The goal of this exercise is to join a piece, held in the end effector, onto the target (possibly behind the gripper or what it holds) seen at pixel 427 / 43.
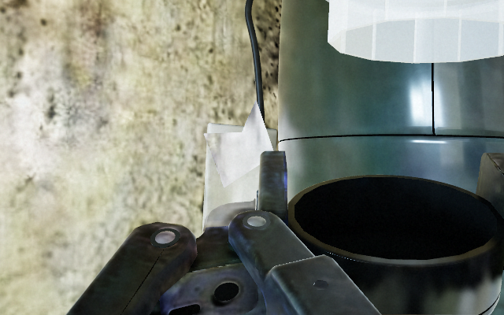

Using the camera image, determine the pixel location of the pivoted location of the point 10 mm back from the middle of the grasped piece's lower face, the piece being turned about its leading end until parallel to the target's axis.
(390, 250)
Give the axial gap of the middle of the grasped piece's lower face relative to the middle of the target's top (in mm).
42.5
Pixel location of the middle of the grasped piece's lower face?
(391, 211)
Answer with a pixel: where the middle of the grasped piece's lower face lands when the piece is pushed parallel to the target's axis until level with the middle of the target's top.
(398, 48)
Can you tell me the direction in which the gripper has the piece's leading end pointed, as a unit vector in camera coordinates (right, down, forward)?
[-0.03, -0.95, -0.33]
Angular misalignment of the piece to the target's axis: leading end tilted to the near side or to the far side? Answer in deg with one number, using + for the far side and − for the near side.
-21
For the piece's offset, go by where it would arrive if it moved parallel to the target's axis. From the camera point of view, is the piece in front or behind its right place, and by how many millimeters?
Behind, 4.5 mm
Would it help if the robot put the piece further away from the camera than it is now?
No
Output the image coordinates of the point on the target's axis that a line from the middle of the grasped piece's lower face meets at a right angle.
(420, 214)
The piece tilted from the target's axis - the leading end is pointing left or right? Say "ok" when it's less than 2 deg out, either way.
ok
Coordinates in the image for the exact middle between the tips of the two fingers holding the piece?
(379, 175)
